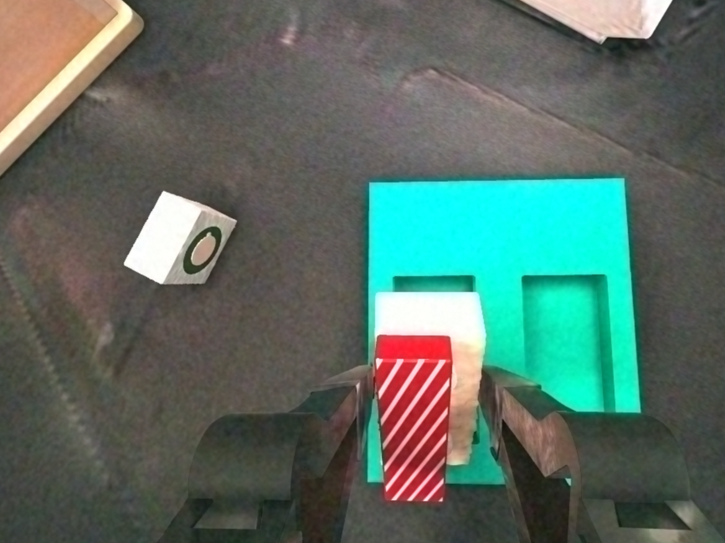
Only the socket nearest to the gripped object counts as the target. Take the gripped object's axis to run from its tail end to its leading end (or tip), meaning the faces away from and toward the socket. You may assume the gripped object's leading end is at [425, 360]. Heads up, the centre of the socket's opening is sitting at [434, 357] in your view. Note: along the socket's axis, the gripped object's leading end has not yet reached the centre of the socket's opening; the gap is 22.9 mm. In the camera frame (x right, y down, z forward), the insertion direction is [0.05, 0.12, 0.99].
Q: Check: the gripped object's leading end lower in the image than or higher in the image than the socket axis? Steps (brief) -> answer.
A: Leading end at [425, 360], socket at [434, 357]
Gap along the axis ≈ 22.9 mm
Pushed straight in, it lands at [425, 350]
Its miss has a component of 7.4 px toward the top of the picture
Scale that way ≈ 2.29 px/mm
Offset = 7.4 / 2.29 = 3.2 mm
Answer: higher

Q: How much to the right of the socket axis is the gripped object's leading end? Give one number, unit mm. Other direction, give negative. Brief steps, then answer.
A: Leading end at [425, 360], socket at [434, 357]
Gap along the axis ≈ 22.9 mm
Pushed straight in, it lands at [425, 350]
Its miss has a component of 9.1 px to the left
Scale that way ≈ 2.23 px/mm
Offset = 9.1 / 2.23 = 4.1 mm
Answer: -4.1

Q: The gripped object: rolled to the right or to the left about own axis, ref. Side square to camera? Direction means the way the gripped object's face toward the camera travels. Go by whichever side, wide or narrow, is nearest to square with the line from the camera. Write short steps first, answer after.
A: Across its leading end, its midline runs from [380, 359] to [471, 361]
Square to the camera, that would run from [380, 360] to [471, 360]
So it's rolled about 2° to the right
Answer: right

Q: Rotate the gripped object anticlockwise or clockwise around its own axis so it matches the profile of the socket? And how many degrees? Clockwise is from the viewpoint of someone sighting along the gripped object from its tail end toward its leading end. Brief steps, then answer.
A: Across its leading end, its midline runs from [380, 359] to [471, 361]
Matched to the socket, that would run from [380, 360] to [471, 360]
So it's rolled about 2° clockwise
Answer: anticlockwise, 2°

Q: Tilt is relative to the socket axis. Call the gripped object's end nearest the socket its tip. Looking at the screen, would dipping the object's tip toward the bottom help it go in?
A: Yes
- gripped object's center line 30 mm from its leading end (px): [426, 431]
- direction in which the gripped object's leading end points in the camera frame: [0.03, -0.51, 0.86]
